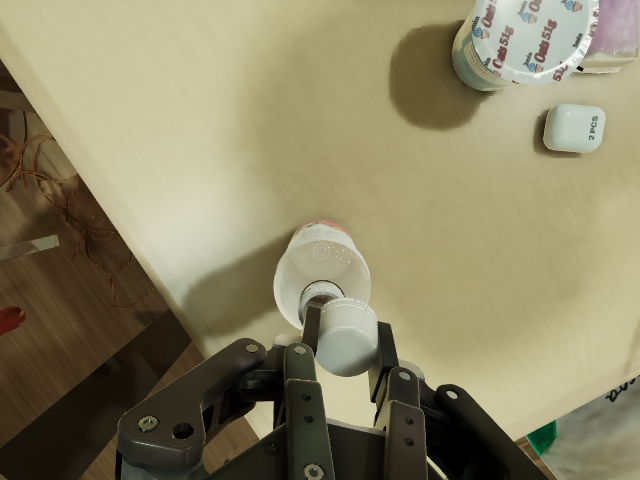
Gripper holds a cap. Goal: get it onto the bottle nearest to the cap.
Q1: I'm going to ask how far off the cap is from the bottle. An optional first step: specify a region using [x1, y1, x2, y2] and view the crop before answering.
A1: [270, 240, 450, 420]
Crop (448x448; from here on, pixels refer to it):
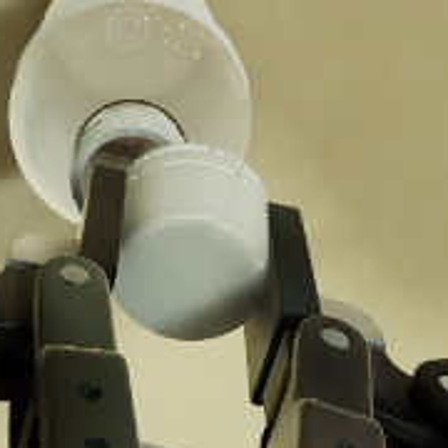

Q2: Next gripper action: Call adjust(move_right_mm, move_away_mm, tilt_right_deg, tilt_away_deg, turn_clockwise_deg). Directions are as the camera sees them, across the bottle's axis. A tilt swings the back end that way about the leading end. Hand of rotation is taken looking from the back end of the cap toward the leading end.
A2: adjust(-11.7, -4.7, 6, -15, 0)
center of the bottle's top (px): [131, 185]
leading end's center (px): [189, 208]
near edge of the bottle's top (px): [125, 127]
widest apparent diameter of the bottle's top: 117 px
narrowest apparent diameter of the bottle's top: 112 px
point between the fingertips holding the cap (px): [184, 226]
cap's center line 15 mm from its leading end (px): [188, 254]
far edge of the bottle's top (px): [137, 241]
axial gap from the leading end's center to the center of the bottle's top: 5 mm
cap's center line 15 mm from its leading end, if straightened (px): [195, 236]
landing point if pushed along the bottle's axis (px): [188, 200]
